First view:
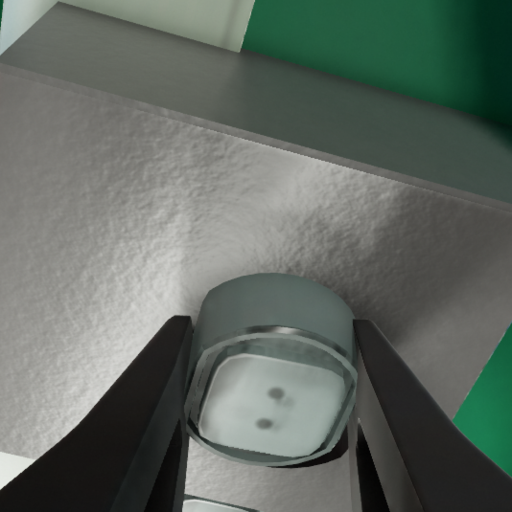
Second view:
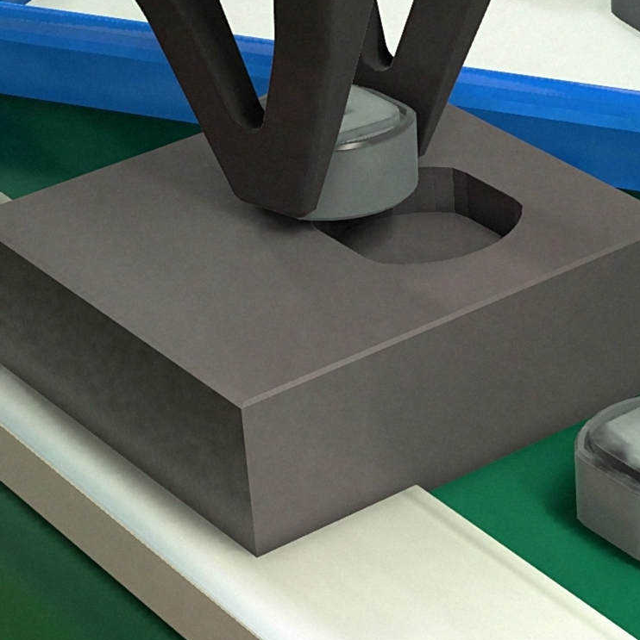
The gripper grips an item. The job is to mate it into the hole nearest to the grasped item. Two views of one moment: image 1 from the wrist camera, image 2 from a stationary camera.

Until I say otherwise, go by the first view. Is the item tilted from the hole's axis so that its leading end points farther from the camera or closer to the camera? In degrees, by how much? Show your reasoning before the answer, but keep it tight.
If it were straight, the item would be seen about 45° from end-on
It's seen about 44° from end-on
Its rear end leans 45 - 44 = 1° closer to the camera, so its leading end points farther from the camera
Answer: farther, 1°
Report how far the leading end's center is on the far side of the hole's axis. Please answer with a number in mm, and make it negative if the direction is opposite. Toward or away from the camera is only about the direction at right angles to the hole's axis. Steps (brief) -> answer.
The first view: leading end at (270, 338), hole at (279, 405)
The second view: leading end at (330, 188), hole at (416, 213)
Let g be the gap along the axis, d the offset away from the first view's camera, and s the offset to the right in the first view
s ≈ -2.4 mm
In the first view it looks -9.9 mm out along the axis: 0.76 g + 0.65 d + 0.01 s = -9.9
In the second view it looks 4.9 mm out along the axis: 0.89 g - 0.31 d + 0.33 s = 4.9
Solving: g = 0.8 mm, d = -16.1 mm
Answer: -16.1
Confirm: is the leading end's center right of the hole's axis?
no
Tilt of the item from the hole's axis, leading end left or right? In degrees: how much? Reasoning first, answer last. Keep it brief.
Leading end at (270, 338)
10 mm back along its center line: (270, 387)
If it were straight, that would be at (265, 388)
The difference has a component of 4.4 px right
At about 6.89 px/mm, that's 4.4 / 6.89 = 0.6 mm
Its rear end leans asin(0.6 / 10) = 3° that way, so its leading end points left
Answer: left, 3°
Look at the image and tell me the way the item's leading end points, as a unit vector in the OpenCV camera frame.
[-0.01, -0.48, 0.88]
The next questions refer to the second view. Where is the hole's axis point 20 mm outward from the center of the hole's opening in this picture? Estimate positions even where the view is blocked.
(408, 98)
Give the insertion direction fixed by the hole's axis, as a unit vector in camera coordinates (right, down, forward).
[0.04, 0.88, 0.47]
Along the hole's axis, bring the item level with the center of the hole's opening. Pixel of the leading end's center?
(330, 192)
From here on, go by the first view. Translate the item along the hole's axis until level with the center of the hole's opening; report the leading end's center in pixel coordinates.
(271, 334)
